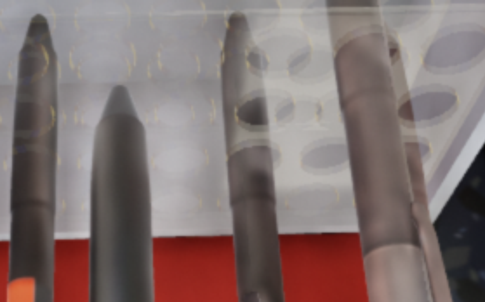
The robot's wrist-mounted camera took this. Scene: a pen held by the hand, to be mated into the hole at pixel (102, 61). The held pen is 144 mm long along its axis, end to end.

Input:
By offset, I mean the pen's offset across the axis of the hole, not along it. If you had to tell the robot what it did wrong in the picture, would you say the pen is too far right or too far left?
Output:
I'd say it's too far right.
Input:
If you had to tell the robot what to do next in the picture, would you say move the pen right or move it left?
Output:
I'd say move it left.
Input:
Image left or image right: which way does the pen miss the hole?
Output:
Image right
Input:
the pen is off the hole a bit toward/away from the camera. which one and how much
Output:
away, 5 mm
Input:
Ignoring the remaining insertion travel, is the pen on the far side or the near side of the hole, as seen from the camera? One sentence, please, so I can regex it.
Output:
It is on the far side.
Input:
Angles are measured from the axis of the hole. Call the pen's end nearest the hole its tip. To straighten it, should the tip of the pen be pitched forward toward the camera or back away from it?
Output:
The tip should be pitched forward toward the camera.
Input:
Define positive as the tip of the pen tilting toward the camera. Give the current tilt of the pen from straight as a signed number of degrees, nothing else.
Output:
-10
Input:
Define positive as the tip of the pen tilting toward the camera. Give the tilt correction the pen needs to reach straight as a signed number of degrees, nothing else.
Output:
10
